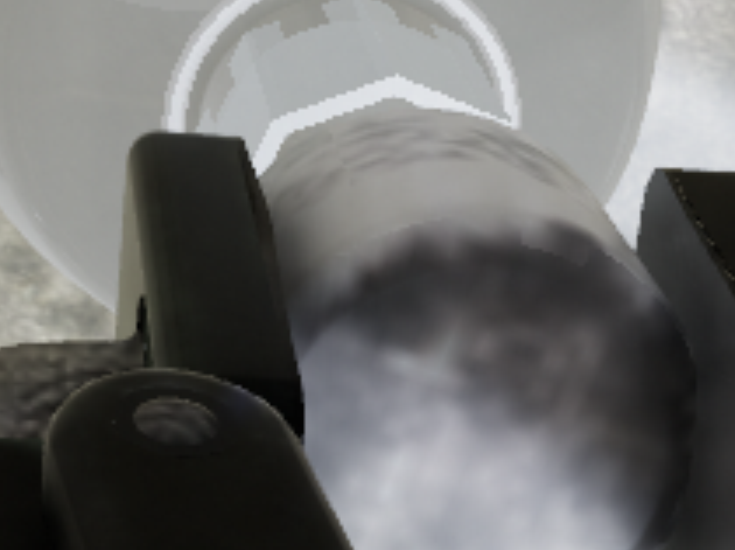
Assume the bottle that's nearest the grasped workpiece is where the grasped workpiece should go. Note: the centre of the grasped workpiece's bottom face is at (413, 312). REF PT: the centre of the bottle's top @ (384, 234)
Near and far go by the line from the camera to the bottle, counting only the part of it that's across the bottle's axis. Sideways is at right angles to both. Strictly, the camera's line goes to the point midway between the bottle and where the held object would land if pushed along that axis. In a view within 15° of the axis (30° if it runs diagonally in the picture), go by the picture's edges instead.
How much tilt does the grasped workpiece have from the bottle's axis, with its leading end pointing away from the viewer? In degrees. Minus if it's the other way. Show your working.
If it were straight, the grasped workpiece would be seen about 26° from end-on
It's seen about 23° from end-on
Its tail end leans 26 - 23 = 3° toward the viewer, so its leading end points away from the viewer
Final answer: 3

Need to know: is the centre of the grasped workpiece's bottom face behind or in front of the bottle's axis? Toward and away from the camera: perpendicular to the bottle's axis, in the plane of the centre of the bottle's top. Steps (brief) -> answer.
Leading end at (413, 312), bottle at (384, 234)
Gap along the axis ≈ 7.4 mm
Pushed straight on, it lands at (396, 268)
Its miss has a component of 36.7 px away from the viewer
Scale that way ≈ 13.28 px/mm
Offset = 36.7 / 13.28 = 2.8 mm
Final answer: behind

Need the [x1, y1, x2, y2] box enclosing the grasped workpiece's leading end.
[202, 108, 625, 508]

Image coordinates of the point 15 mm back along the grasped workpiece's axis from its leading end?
(451, 400)

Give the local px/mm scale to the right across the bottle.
14.5

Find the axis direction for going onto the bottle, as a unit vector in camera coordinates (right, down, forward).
[0.01, -0.27, 0.96]
